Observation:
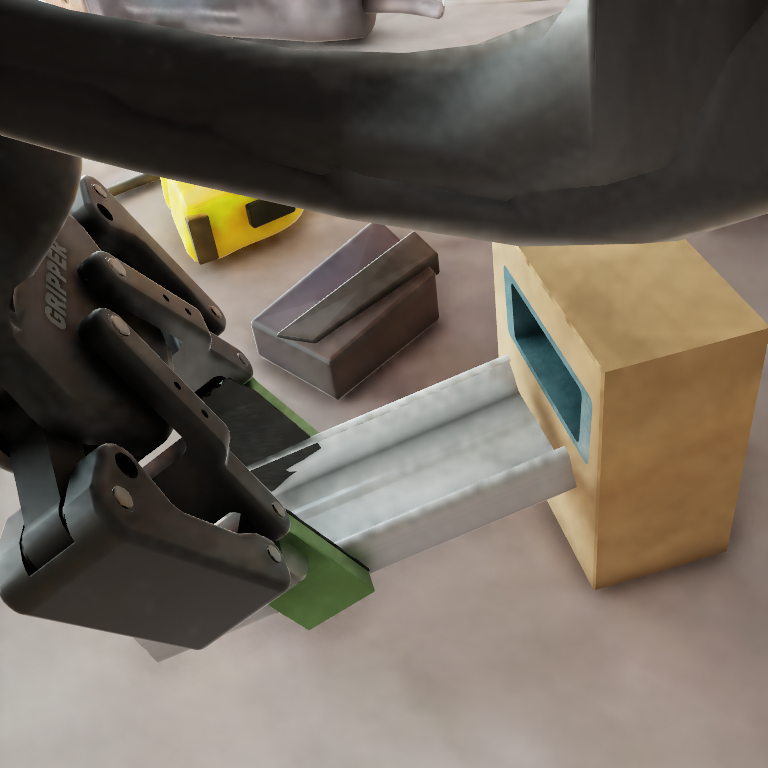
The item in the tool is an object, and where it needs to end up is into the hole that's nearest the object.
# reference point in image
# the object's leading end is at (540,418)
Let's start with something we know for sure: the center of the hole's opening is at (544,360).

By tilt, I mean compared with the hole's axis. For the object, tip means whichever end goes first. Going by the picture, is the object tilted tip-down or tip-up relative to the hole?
tip-up
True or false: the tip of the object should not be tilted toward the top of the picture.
True
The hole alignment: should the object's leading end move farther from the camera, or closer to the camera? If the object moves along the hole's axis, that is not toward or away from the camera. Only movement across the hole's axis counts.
closer
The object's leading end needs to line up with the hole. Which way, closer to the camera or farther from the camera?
closer
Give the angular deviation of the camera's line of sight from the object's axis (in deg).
82.3°
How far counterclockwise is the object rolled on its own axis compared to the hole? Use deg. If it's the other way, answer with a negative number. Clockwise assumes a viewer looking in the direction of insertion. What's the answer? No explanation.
+3.5
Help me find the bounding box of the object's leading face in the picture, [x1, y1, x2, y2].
[506, 352, 579, 492]
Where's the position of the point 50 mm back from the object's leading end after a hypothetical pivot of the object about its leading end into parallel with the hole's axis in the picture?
(376,463)
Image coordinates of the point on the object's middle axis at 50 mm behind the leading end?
(383,484)
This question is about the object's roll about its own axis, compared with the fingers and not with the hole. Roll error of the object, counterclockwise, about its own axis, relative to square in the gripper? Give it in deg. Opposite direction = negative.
+2.7
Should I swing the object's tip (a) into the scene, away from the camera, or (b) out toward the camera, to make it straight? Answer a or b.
a
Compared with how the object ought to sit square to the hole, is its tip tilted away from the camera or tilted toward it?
Toward it
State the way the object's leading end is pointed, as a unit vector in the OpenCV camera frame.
[0.92, -0.39, -0.01]
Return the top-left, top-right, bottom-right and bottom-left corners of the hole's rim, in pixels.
(511,281), (581,391), (580,448), (513,335)
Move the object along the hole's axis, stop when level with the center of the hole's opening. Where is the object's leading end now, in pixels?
(555,414)
